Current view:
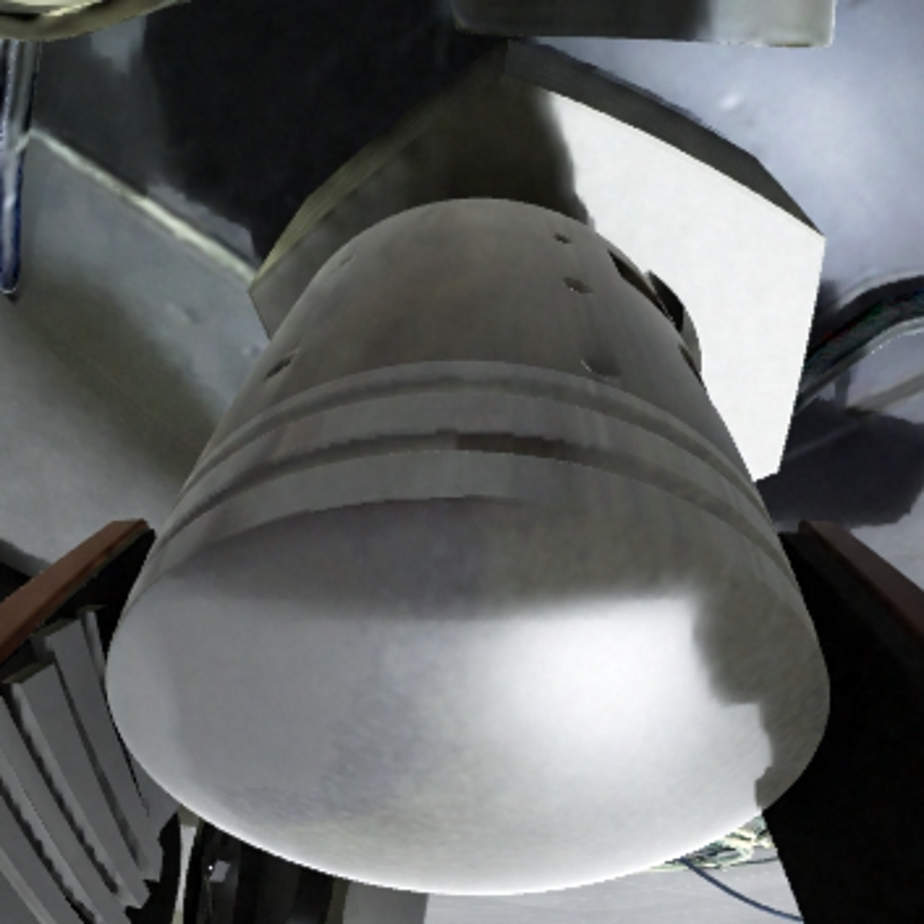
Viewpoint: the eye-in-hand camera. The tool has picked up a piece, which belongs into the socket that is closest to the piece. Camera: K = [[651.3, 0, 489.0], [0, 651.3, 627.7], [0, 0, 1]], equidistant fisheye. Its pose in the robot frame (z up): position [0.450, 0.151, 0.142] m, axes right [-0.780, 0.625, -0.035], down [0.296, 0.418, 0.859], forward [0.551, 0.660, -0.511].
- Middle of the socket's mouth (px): [546, 378]
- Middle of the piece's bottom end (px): [480, 391]
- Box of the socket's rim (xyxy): [389, 239, 701, 483]
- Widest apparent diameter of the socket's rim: 311 px
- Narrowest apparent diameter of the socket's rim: 244 px
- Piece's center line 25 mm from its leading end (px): [475, 499]
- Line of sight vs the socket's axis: 37°
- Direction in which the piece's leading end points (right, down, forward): [0.01, -0.77, 0.64]
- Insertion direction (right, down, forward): [0.03, -0.86, 0.51]
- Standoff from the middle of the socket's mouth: 24 mm
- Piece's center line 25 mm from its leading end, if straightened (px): [470, 524]
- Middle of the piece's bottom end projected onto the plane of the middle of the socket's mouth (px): [486, 306]
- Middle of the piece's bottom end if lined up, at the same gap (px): [550, 469]
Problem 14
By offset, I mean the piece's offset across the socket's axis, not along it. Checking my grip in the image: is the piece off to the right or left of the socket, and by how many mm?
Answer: Left, 11 mm
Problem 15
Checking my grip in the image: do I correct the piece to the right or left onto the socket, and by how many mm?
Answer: Right, 11 mm
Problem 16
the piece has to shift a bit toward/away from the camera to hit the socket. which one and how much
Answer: away, 16 mm
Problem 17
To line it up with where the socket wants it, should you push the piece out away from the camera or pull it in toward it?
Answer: Push out
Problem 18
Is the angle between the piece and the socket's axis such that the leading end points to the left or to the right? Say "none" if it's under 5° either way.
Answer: none
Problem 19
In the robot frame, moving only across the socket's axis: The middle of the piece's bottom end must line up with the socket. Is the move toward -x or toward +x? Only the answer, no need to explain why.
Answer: +x
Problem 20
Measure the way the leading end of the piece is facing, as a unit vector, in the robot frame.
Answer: [0.12, 0.11, -0.99]
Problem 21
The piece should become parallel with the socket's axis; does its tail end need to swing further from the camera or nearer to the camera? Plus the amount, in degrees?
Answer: 9° further
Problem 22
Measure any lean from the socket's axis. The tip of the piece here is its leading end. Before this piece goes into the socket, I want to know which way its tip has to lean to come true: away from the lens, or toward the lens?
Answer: Toward the lens
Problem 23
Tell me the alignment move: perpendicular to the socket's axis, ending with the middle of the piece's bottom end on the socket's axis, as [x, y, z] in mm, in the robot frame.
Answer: [1.1, 19.0, 0.0]
